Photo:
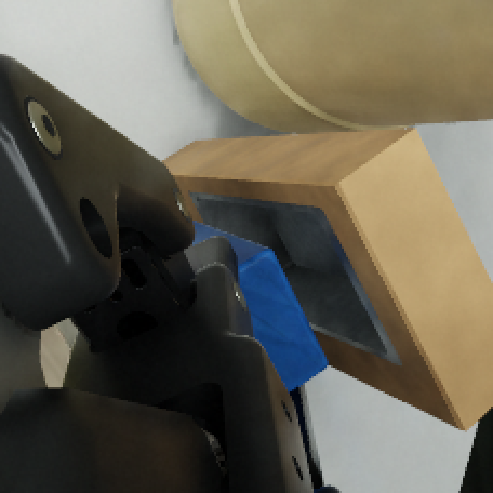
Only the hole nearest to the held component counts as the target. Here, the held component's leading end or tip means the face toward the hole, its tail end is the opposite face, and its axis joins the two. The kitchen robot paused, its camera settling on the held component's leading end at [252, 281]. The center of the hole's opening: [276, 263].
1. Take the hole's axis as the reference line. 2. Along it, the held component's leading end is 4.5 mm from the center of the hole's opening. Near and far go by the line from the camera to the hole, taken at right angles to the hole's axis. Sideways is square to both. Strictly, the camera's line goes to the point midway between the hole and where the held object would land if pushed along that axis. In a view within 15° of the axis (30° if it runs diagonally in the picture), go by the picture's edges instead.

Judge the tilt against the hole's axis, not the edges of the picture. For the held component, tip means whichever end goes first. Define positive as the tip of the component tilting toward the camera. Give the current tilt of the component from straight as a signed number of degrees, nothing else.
4
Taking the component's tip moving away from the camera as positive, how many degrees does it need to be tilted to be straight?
4°
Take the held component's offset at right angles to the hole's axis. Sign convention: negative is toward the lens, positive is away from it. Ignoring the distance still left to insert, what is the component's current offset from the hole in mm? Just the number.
9.6
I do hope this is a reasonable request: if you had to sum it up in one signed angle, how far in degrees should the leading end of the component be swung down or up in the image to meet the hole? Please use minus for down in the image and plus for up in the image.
+4°
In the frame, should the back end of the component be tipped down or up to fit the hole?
down
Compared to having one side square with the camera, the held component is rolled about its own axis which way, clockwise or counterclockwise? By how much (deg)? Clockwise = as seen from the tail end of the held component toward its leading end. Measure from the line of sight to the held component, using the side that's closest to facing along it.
19 degrees clockwise
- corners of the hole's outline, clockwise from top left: [194, 197], [316, 214], [389, 355], [248, 298]
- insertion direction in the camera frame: [0.80, -0.46, 0.38]
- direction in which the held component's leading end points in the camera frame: [0.85, -0.44, 0.29]
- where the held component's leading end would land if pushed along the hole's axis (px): [266, 271]
